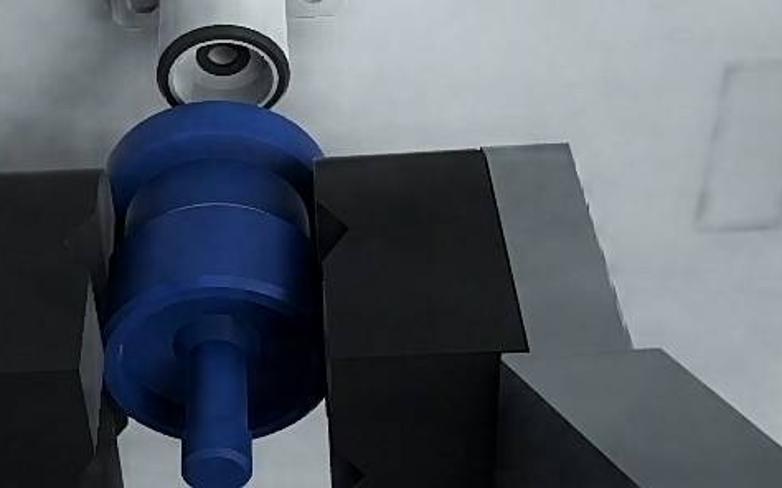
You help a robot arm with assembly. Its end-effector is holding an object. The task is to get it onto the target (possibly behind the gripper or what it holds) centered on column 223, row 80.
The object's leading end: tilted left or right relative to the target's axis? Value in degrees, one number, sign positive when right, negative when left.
0
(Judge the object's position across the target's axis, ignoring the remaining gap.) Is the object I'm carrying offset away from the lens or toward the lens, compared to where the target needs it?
It's offset away from the lens.
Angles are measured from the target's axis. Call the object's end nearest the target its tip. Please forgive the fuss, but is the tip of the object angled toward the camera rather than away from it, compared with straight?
No
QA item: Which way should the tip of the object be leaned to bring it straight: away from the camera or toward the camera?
The tip should be leaned 6° toward the camera.
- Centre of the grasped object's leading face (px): (217, 185)
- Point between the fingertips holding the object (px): (217, 225)
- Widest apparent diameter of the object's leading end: 230 px
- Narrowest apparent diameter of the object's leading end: 173 px
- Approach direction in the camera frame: [-0.01, -0.63, 0.78]
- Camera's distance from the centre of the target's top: 9.5 cm
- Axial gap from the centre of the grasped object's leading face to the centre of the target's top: 3.2 mm
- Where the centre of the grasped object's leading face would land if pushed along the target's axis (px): (216, 148)
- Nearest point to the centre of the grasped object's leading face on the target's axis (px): (223, 117)
